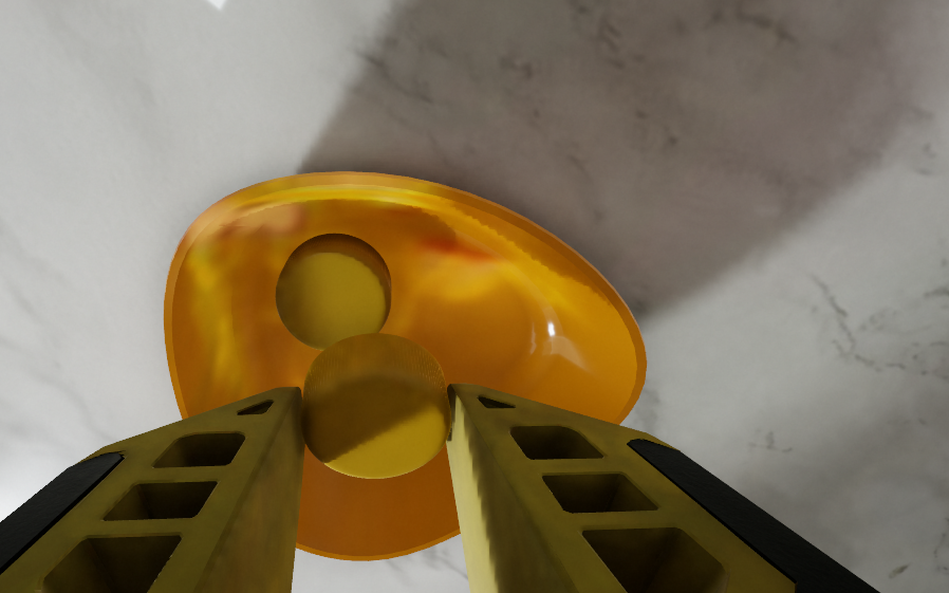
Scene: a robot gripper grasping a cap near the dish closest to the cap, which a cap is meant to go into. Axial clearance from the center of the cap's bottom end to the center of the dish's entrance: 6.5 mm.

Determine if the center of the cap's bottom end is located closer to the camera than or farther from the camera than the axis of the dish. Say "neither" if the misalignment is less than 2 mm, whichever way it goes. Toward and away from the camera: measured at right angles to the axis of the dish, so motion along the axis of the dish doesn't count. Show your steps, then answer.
Leading end at [374, 389], dish at [393, 395]
Gap along the axis ≈ 6.5 mm
Pushed straight in, it lands at [375, 373]
Its miss has a component of 22.5 px closer to the camera
Scale that way ≈ 3.65 px/mm
Offset = 22.5 / 3.65 = 6.2 mm
=> Closer

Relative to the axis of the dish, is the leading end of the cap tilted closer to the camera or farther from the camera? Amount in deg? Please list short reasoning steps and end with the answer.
If it were straight, the cap would be seen about 34° from end-on
It's seen about 42° from end-on
Its back end leans 42 - 34 = 8° farther from the camera, so its leading end points closer to the camera
=> Closer, 8°

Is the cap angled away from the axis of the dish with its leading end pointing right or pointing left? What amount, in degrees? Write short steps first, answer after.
Leading end at [374, 389]
10 mm back along its center line: [376, 424]
If it were straight, that would be at [374, 419]
The difference has a component of 1.3 px right
At about 5.1 px/mm, that's 1.3 / 5.1 = 0.3 mm
Its back end leans asin(0.3 / 10) = 2° that way, so its leading end points left
=> Left, 2°
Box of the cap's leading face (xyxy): [304, 332, 444, 438]
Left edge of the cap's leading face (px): [304, 392]
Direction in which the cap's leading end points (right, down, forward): [-0.02, -0.51, 0.86]
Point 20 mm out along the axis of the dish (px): [397, 456]
